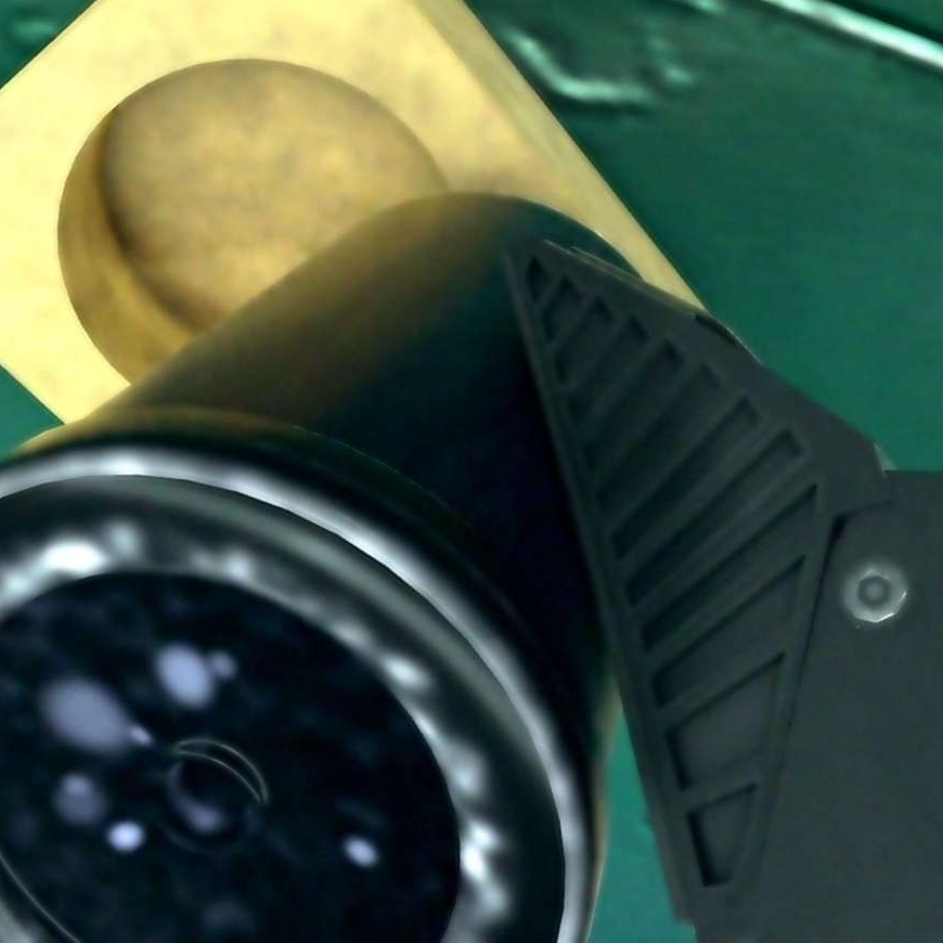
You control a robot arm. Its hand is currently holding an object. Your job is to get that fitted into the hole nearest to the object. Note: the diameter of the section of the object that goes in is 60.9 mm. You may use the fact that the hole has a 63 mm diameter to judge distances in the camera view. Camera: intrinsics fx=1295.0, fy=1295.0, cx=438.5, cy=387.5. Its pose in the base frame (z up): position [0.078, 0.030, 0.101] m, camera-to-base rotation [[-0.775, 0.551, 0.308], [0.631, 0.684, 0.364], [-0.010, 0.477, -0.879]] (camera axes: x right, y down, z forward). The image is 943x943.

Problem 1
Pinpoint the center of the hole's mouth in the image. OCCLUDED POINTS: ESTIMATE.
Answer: (261, 261)
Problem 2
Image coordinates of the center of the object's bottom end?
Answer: (477, 394)
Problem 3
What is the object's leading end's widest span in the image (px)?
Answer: 414
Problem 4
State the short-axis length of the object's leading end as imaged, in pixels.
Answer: 376
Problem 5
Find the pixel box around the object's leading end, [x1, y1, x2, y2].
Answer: [284, 189, 687, 579]
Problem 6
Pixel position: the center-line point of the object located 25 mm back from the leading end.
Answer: (433, 459)
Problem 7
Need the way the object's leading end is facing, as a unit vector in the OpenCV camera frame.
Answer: [0.25, -0.34, 0.91]
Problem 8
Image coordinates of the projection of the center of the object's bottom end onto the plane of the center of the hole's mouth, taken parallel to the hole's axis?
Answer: (475, 338)
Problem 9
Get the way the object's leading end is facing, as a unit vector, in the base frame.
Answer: [-0.10, 0.26, -0.96]
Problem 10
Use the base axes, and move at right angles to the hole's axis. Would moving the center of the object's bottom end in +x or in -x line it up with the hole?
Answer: +x
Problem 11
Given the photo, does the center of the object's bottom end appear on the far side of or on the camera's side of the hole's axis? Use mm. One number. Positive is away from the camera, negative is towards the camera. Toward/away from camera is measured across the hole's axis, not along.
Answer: 8.2
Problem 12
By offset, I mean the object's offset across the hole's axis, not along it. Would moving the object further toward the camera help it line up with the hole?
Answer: Yes
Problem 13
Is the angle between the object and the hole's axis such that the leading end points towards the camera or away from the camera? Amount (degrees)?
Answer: 6° away
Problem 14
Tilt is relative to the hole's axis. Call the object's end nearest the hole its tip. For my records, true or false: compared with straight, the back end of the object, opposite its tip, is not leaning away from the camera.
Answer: True
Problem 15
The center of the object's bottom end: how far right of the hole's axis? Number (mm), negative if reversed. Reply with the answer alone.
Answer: 35.0
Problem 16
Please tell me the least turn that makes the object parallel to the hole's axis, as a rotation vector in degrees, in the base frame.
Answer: [-15, -6, 0]
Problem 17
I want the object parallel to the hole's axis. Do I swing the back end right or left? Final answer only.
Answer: Right
